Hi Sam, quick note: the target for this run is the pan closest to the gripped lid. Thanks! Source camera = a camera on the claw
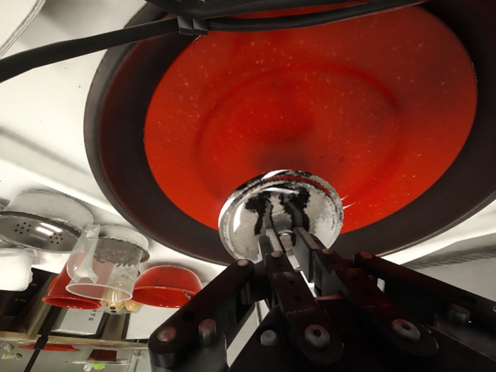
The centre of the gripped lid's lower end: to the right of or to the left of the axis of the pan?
Left
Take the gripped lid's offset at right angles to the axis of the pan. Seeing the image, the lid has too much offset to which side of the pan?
The left
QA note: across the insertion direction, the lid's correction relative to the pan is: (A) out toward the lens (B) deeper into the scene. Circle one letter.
B
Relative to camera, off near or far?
Near
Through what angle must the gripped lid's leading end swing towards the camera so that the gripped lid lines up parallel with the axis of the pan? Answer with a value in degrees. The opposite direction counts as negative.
21
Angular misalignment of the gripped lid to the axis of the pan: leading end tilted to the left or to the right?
Left
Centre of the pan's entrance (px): [294, 207]
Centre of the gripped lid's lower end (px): [281, 225]
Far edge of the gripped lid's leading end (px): [289, 268]
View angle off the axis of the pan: 56°
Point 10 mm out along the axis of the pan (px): [296, 217]
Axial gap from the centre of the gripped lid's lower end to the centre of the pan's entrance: 18.7 mm
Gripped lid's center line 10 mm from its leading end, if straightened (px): [282, 237]
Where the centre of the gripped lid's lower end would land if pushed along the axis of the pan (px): [279, 206]
